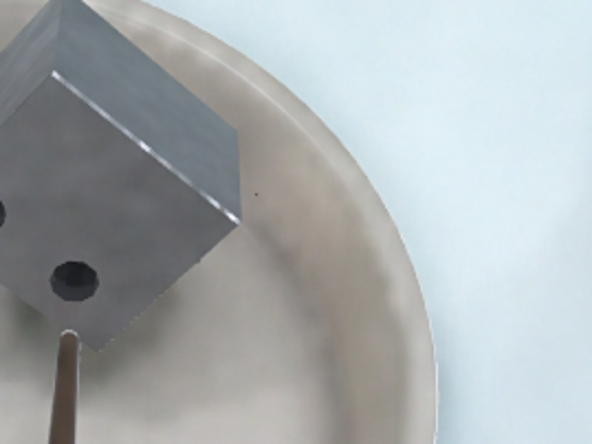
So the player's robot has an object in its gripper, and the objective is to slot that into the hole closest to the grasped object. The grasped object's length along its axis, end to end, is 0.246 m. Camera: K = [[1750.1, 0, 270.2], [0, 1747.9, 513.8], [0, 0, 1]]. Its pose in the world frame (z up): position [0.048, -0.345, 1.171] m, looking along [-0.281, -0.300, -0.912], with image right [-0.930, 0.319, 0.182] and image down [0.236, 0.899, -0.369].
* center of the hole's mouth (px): (74, 281)
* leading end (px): (69, 336)
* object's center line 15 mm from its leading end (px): (65, 389)
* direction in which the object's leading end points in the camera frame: [-0.04, -0.71, 0.71]
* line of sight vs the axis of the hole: 34.4°
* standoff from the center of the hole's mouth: 21 mm
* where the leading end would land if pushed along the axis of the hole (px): (74, 273)
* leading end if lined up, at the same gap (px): (69, 344)
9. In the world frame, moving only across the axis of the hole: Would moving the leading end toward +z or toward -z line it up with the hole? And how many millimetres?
2 mm -z
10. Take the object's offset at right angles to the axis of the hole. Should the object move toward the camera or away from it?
away
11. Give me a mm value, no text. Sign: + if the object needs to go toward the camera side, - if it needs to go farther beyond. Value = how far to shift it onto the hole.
-2
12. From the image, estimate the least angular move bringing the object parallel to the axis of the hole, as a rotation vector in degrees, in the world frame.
[3, -1, -1]
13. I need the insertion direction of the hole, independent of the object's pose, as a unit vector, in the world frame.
[-0.33, -0.83, -0.44]
